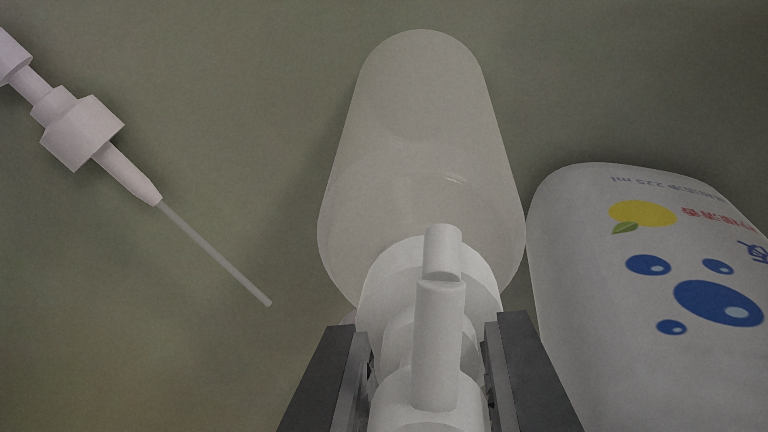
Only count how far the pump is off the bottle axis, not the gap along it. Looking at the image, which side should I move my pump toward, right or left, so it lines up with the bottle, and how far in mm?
Left, 1.7 mm

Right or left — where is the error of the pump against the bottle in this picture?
Right

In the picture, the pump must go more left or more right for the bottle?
More left

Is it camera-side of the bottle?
Yes.

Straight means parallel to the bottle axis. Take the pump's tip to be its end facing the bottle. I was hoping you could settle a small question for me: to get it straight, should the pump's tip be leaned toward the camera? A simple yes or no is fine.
Yes

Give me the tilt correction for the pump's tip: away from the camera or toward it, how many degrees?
Toward the camera, 13°

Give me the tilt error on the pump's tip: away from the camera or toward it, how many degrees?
Away from the camera, 13°
